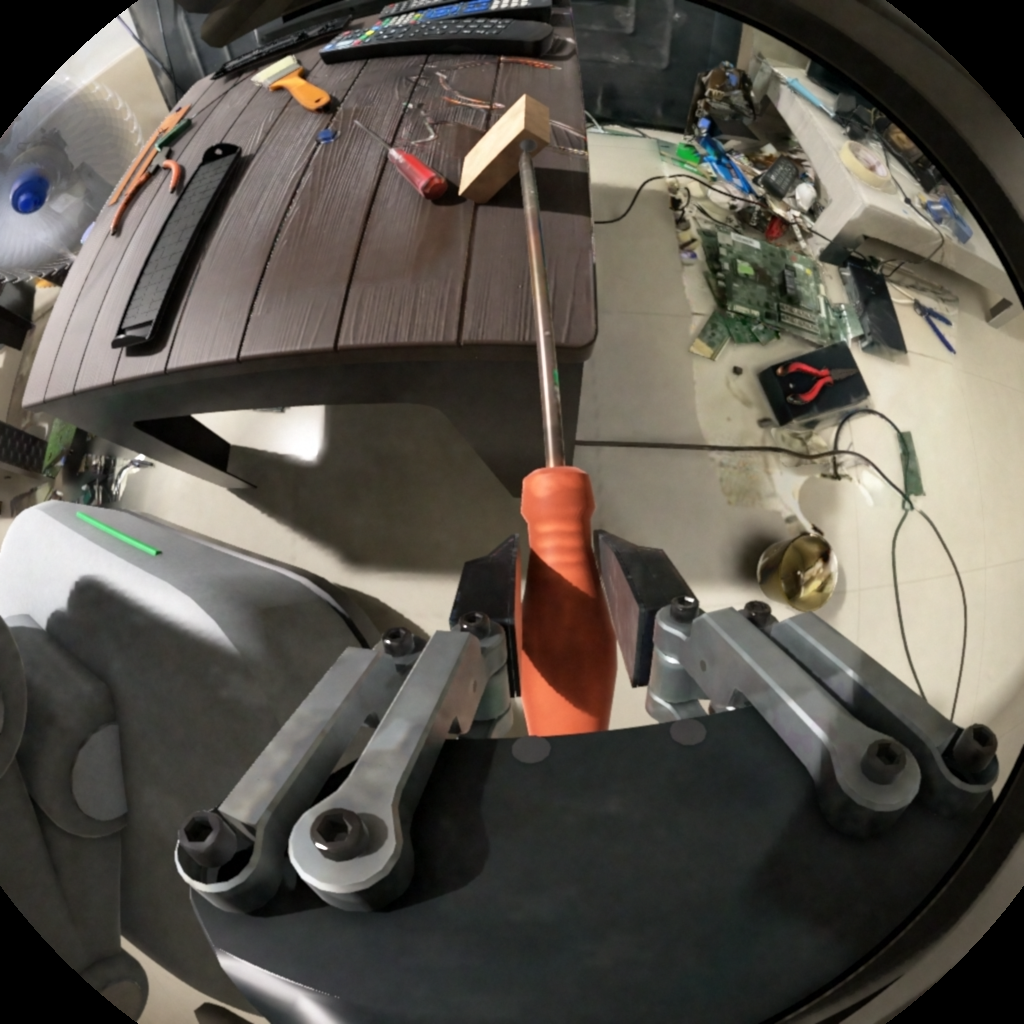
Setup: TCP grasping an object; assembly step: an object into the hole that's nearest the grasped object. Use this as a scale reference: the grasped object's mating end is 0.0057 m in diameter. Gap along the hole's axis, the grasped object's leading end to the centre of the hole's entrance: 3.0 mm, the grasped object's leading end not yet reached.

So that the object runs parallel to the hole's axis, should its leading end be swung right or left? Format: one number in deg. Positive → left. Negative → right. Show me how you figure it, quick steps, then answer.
Leading end at (524, 149)
50 mm back along its center line: (534, 229)
If it were straight, that would be at (521, 226)
The difference has a component of 13.4 px right
At about 2.76 px/mm, that's 13.4 / 2.76 = 4.9 mm
Its back end leans asin(4.9 / 50) = 6° that way, so its leading end points left
Answer: -6

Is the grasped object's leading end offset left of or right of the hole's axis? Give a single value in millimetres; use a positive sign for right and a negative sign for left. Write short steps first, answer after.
Leading end at (524, 149), hole at (528, 145)
Gap along the axis ≈ 3.0 mm
Pushed straight in, it lands at (524, 146)
Its miss has a component of 3.6 px left
Scale that way ≈ 2.35 px/mm
Offset = 3.6 / 2.35 = 1.5 mm
Answer: -1.5

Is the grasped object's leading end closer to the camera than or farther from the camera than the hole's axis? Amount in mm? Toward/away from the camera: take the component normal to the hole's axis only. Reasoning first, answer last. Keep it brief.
Leading end at (524, 149), hole at (528, 145)
Gap along the axis ≈ 3.0 mm
Pushed straight in, it lands at (524, 146)
Its miss has a component of 0.9 px farther from the camera
Scale that way ≈ 1.7 px/mm
Offset = 0.9 / 1.7 = 0.5 mm
Answer: farther, 0.5 mm

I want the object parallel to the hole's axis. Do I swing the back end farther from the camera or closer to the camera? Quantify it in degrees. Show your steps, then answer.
Leading end at (524, 149)
50 mm back along its center line: (534, 229)
If it were straight, that would be at (521, 226)
The difference has a component of 3.6 px farther from the camera
At about 1.78 px/mm, that's 3.6 / 1.78 = 2.0 mm
Its back end leans asin(2.0 / 50) = 2° that way, so its leading end points closer to the camera
Answer: closer, 2°

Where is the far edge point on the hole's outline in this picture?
(528, 151)

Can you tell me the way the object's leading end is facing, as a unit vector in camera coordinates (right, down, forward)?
[-0.06, -1.00, 0.07]

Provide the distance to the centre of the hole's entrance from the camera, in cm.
20.9 cm

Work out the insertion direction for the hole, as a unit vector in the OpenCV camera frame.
[0.04, -0.99, 0.11]

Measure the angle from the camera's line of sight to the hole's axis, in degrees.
35°

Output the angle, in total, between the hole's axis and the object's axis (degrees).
6°
